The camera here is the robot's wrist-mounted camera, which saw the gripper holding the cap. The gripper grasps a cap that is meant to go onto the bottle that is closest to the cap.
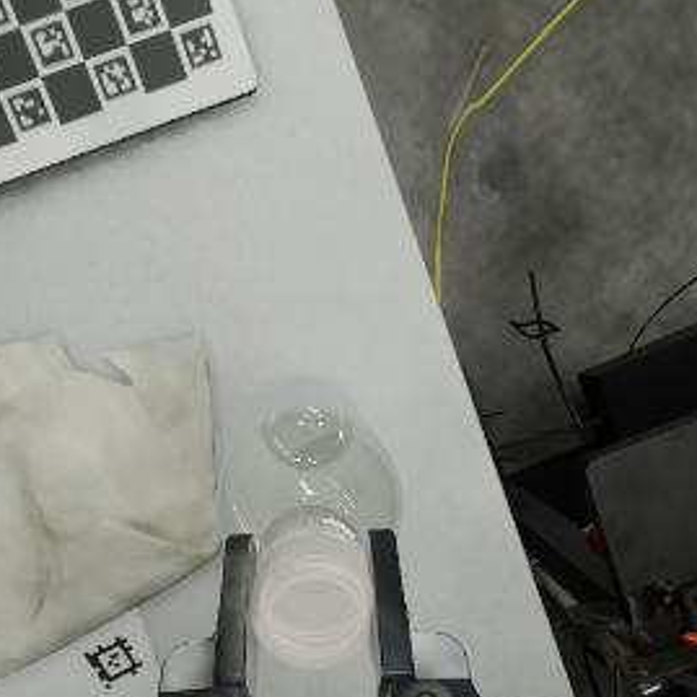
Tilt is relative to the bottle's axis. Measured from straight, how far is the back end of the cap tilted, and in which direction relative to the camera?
6°, away from the camera
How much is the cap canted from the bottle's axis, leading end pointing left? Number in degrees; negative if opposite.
0
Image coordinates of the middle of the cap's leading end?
(312, 577)
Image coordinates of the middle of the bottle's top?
(310, 558)
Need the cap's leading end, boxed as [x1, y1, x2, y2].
[254, 524, 370, 626]
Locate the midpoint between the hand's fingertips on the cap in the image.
(311, 549)
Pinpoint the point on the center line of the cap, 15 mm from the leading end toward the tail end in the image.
(313, 609)
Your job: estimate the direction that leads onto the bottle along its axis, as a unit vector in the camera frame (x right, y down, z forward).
[-0.02, -0.22, 0.97]
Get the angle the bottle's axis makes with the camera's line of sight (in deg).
22°
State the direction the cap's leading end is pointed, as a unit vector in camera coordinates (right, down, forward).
[-0.02, -0.33, 0.94]
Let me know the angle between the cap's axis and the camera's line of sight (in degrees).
30°
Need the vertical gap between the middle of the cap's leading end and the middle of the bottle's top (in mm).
12.5 mm
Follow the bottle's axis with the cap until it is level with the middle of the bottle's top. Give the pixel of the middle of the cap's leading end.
(312, 559)
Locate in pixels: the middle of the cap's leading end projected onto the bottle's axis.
(310, 576)
